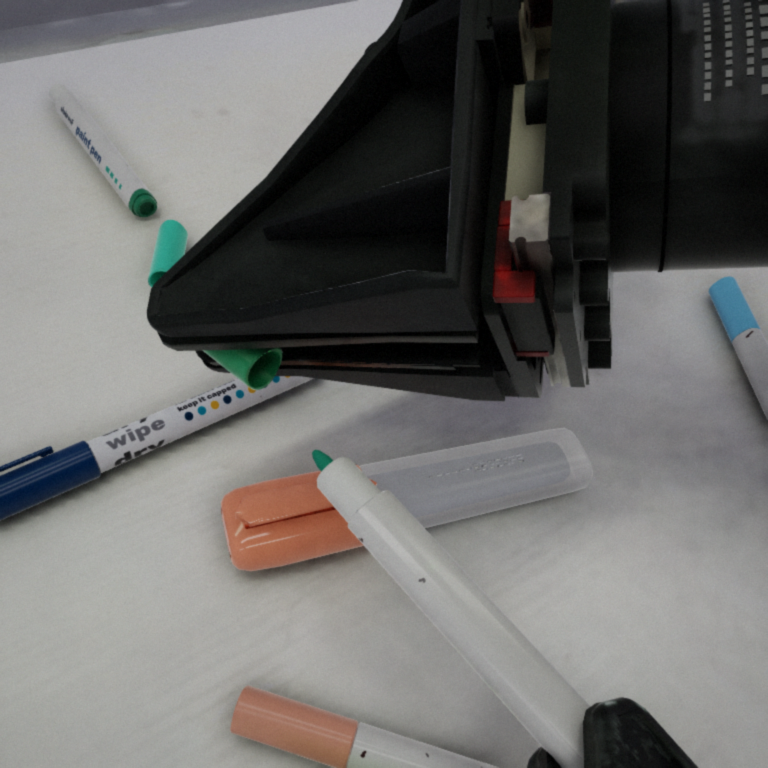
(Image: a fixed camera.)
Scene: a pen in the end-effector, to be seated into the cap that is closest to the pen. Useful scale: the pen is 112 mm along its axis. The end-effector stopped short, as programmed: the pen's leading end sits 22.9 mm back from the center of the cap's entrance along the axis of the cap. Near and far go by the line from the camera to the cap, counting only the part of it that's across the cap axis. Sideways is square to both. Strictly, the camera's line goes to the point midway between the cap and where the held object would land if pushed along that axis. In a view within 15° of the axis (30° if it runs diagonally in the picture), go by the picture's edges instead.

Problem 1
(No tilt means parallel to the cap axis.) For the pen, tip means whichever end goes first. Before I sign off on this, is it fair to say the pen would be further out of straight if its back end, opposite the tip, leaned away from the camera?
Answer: Yes

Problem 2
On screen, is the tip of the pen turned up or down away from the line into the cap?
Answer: up

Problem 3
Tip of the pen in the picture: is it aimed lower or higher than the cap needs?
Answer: higher

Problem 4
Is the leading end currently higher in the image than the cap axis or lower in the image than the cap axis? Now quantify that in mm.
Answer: 7.6 mm lower
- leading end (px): (313, 450)
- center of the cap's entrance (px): (264, 369)
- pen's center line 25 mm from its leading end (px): (388, 533)
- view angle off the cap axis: 58°
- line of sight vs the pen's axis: 70°
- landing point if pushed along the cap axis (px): (244, 395)
